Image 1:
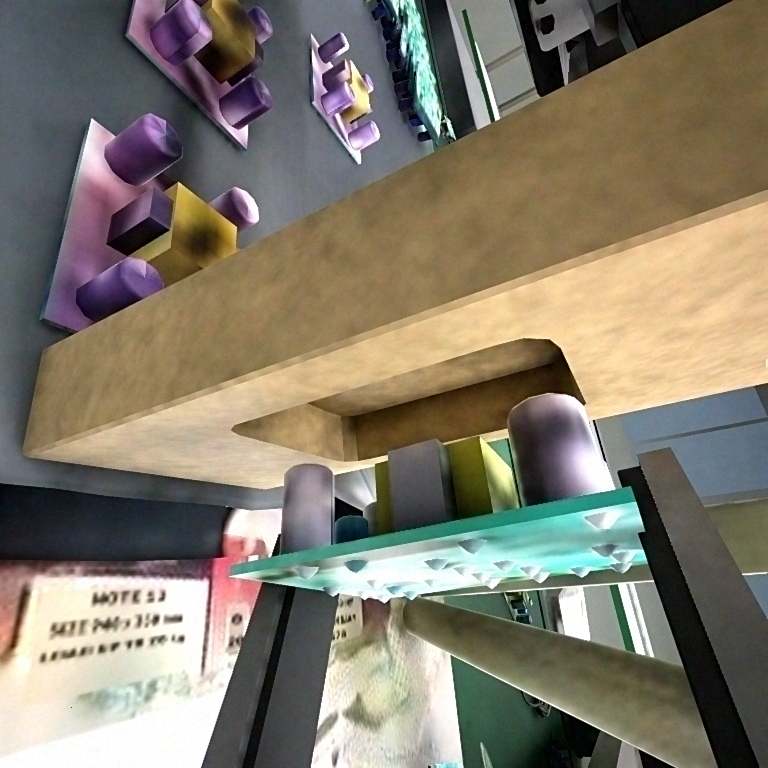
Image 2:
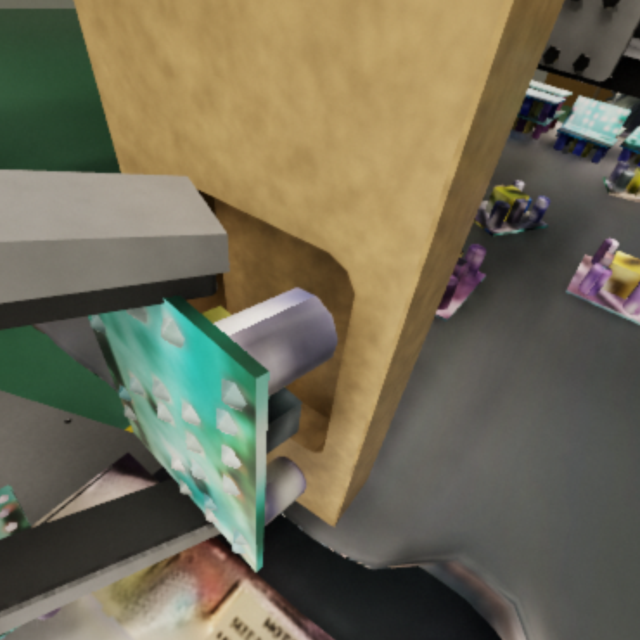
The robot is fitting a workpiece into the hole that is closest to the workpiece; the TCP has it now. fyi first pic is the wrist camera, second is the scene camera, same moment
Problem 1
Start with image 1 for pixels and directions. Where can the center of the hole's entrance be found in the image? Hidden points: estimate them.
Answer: (415, 419)
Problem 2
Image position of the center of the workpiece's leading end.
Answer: (448, 466)
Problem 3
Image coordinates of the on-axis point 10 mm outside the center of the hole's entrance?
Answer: (423, 478)
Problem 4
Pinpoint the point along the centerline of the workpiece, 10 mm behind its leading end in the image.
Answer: (456, 525)
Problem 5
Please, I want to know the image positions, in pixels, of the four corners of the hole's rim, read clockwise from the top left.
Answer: (215, 429), (555, 327), (588, 410), (347, 463)
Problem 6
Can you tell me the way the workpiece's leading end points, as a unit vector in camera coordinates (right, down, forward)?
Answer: [-0.06, -0.85, 0.53]
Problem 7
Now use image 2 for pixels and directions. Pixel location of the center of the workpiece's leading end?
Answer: (253, 370)
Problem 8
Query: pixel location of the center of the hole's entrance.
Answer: (256, 341)
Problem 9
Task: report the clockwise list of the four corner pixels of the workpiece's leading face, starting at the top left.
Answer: (179, 192), (349, 312), (306, 496), (206, 398)
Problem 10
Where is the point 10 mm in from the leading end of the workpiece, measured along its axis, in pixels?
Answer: (205, 396)
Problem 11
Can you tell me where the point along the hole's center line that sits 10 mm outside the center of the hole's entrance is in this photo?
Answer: (219, 370)
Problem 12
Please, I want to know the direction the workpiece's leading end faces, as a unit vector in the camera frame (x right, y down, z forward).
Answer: [0.66, -0.48, 0.58]
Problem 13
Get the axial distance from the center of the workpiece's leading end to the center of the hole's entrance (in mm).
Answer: 8
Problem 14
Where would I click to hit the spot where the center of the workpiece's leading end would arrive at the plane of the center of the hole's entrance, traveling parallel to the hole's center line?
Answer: (280, 347)
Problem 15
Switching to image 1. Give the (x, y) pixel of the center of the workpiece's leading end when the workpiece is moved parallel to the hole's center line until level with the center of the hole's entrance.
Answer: (441, 423)
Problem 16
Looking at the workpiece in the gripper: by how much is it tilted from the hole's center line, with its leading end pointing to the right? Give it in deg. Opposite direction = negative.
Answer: 1
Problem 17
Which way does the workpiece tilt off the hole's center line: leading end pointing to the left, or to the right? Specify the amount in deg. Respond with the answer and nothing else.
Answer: 1° right
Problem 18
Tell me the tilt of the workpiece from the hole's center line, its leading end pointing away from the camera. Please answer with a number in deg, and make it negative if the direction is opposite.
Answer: 10
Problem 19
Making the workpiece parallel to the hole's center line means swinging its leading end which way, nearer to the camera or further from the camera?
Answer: nearer
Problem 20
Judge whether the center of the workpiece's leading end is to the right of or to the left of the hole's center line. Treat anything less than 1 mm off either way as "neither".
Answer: right
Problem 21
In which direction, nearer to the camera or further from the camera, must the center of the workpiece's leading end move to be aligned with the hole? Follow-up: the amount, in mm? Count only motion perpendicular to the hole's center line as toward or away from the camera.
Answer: 5 mm nearer
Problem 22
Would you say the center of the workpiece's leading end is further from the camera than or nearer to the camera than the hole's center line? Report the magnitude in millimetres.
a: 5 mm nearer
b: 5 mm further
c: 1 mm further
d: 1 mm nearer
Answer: b
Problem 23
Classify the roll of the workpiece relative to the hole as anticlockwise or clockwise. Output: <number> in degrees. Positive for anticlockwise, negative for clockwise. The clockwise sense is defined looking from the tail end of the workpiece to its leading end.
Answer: 0
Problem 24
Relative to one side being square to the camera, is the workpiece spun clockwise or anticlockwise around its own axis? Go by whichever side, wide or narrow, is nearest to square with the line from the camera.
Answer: anticlockwise
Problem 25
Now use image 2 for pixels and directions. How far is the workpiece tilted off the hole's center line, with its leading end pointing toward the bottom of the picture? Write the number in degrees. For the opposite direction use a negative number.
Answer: 9
